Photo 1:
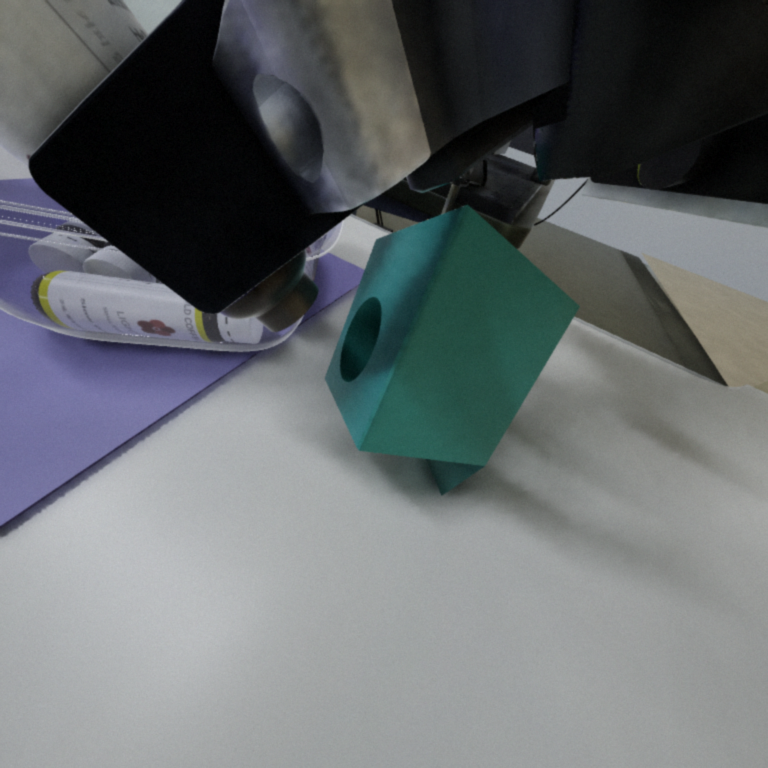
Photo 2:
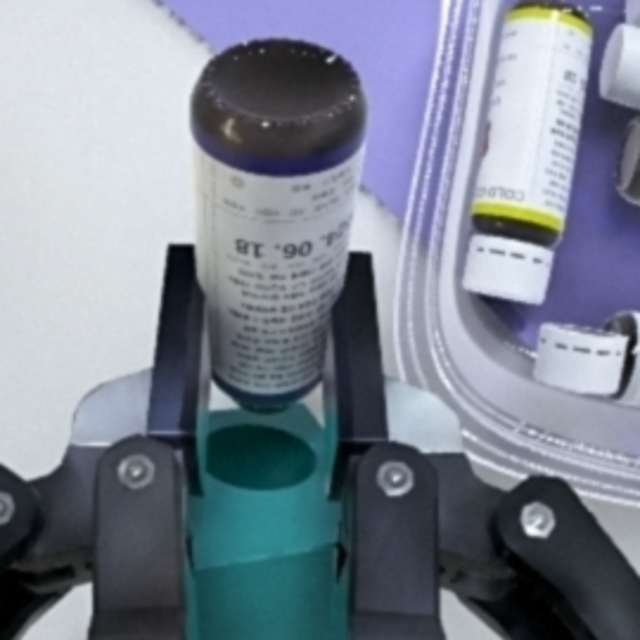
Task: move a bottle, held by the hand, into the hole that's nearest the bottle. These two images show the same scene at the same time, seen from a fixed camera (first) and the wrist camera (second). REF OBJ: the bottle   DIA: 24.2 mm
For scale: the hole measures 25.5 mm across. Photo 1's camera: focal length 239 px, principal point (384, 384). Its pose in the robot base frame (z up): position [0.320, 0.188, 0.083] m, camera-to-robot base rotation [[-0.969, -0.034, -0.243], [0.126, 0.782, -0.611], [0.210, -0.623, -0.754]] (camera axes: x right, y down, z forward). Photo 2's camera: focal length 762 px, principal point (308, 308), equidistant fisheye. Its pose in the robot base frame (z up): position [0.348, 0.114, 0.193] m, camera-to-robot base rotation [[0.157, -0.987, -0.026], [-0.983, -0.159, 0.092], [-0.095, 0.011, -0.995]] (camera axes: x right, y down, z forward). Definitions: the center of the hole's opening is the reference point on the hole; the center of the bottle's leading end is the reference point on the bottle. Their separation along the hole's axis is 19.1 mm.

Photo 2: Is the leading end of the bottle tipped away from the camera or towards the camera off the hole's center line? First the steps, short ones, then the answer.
If it were straight, the bottle would be seen about 63° from end-on
It's seen about 34° from end-on
Its rear end leans 63 - 34 = 29° towards the camera, so its leading end points away from the camera
Answer: Away

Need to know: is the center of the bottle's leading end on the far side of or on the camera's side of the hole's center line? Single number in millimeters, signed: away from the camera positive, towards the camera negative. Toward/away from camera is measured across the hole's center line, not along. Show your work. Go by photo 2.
Photo 2: leading end at (265, 379), hole at (256, 455)
Photo 1: leading end at (293, 307), hole at (358, 339)
Let g be the gap along the axis, d the offset away from photo 2's camera, and s the offset to the right in photo 2
s ≈ 0.2 mm
In photo 2 it looks 15.0 mm out along the axis: 0.84 g + 0.54 d = 15.0
In photo 1 it looks -1.8 mm across the axis (down is positive): 0.88 d - 0.47 s = -1.8
Solving: g = 19.1 mm, d = -1.9 mm
Answer: -1.9
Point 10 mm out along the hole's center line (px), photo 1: (325, 327)
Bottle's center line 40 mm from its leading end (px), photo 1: (66, 79)
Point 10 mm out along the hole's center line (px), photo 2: (260, 414)
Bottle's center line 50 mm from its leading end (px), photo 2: (274, 190)
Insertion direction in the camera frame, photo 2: [-0.12, 0.92, 0.36]
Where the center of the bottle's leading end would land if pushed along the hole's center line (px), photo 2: (257, 460)
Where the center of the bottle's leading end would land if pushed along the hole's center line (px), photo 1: (361, 334)
